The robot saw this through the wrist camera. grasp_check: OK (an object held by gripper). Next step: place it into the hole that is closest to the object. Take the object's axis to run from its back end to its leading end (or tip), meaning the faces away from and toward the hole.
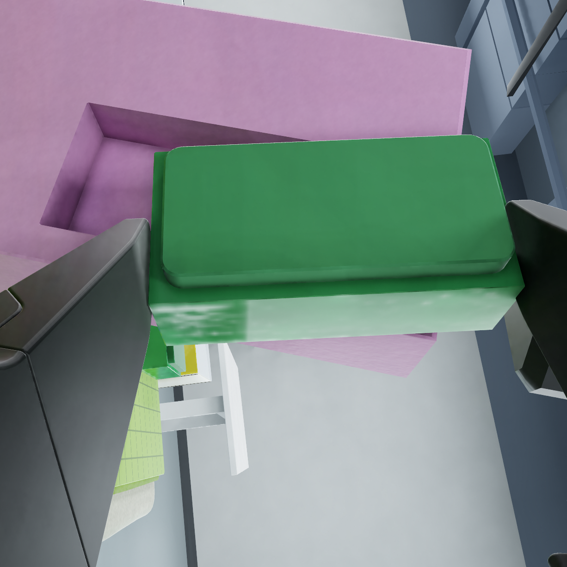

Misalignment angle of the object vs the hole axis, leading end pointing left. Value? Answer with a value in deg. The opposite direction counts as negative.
1.5
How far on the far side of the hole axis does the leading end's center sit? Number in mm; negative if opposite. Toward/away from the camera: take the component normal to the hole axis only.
-23.1
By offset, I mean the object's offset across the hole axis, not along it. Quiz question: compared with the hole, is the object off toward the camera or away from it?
Toward it
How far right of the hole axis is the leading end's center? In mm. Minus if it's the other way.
24.6
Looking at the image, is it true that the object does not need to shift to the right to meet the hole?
Yes
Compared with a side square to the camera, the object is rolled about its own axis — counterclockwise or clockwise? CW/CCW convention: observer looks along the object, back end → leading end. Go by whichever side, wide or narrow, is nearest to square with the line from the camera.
counterclockwise
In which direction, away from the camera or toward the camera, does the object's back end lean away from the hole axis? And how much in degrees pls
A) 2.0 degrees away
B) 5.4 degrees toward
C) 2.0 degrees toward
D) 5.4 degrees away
D
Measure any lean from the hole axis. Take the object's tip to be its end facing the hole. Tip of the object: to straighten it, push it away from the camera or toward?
Away
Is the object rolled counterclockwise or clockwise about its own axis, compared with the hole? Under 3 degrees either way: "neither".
counterclockwise
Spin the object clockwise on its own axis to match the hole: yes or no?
yes
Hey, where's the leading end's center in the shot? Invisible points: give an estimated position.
(322, 265)
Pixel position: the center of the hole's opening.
(201, 185)
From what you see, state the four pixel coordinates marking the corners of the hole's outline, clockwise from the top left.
(87, 102), (357, 148), (332, 281), (38, 224)
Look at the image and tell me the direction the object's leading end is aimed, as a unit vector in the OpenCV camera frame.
[0.00, 0.47, 0.89]
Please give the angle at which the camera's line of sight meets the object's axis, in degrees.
28.6 degrees
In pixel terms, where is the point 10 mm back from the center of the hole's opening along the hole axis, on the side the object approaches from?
(195, 161)
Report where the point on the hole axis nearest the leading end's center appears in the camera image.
(199, 177)
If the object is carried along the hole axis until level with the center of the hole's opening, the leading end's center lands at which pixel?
(321, 272)
